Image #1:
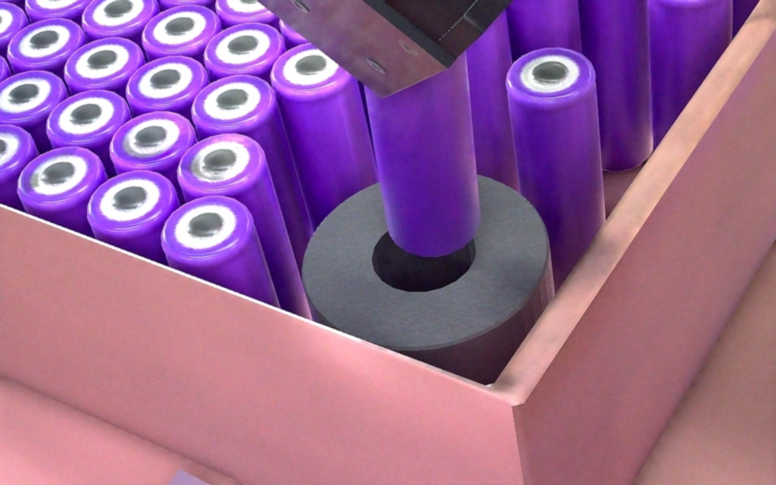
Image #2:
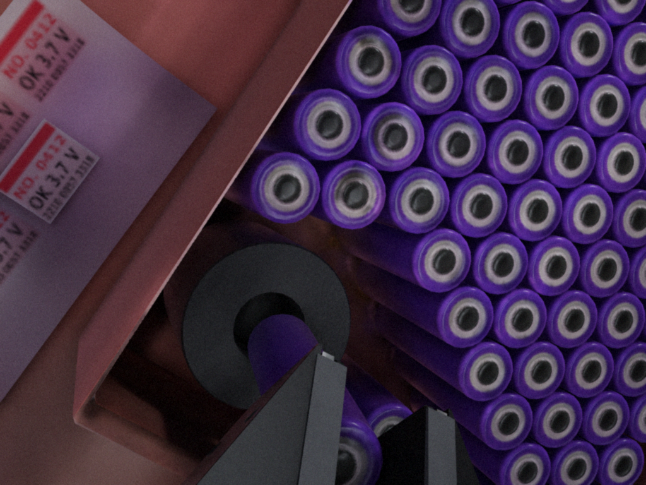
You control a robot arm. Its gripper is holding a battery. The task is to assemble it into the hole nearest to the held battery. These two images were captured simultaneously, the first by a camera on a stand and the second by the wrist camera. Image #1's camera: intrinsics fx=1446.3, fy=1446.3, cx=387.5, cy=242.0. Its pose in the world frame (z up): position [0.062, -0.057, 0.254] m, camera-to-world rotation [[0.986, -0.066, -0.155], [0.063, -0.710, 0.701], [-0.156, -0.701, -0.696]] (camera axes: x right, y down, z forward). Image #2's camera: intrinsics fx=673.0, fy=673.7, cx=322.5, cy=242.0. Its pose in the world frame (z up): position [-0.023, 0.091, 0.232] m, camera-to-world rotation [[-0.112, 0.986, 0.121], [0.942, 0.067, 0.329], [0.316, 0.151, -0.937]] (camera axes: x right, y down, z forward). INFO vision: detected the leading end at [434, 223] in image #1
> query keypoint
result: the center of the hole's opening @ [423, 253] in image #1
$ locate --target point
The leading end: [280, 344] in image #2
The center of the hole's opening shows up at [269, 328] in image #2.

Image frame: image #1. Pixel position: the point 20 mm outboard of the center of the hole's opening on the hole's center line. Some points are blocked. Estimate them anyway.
[408, 178]
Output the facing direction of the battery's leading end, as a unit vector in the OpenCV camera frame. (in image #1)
[0.11, 0.63, 0.77]
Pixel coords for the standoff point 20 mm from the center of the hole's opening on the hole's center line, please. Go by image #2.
[289, 349]
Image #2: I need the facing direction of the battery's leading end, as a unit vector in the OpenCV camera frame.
[-0.22, -0.20, 0.96]
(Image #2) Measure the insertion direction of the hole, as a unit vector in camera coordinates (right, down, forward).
[-0.32, -0.15, 0.94]
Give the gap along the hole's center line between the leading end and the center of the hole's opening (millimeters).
6 mm
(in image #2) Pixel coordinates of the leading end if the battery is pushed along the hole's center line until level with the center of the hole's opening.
[274, 338]
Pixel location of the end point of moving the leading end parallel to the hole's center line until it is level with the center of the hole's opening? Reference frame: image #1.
[438, 246]
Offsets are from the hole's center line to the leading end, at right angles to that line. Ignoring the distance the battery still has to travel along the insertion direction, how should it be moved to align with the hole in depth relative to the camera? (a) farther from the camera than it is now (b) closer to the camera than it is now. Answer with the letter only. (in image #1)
b
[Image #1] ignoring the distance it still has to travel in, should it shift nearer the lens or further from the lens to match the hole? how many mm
nearer the lens, 1 mm
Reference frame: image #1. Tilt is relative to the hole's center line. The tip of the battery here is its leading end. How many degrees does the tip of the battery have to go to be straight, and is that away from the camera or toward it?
6°, toward the camera
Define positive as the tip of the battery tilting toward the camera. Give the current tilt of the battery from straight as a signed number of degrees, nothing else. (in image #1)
-6
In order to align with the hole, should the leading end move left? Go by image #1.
yes
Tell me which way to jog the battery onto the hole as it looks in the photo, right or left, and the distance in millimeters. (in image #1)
Left, 3 millimeters
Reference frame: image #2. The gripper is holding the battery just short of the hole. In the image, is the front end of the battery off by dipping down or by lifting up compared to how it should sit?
up
